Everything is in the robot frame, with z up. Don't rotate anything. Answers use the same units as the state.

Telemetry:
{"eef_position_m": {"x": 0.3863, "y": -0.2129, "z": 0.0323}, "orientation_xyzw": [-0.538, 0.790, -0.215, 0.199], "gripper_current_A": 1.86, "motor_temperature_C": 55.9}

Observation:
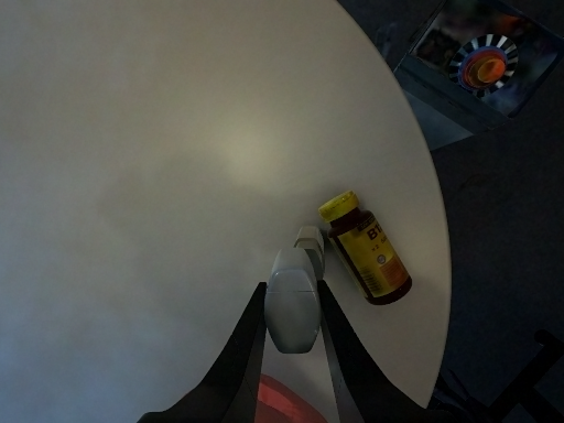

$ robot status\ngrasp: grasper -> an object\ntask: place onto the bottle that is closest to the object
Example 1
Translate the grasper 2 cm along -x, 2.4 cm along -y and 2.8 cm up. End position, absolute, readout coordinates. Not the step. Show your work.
Now at {"x": 0.3863, "y": -0.2129, "z": 0.0323}
Move by {"x": -0.0200, "y": -0.0240, "z": 0.0280}
x: 0.3863 - 0.0200 = 0.3663
y: -0.2129 - 0.0240 = -0.2369
z: 0.0323 + 0.0280 = 0.0603
Final answer: {"x": 0.3663, "y": -0.2369, "z": 0.0603}
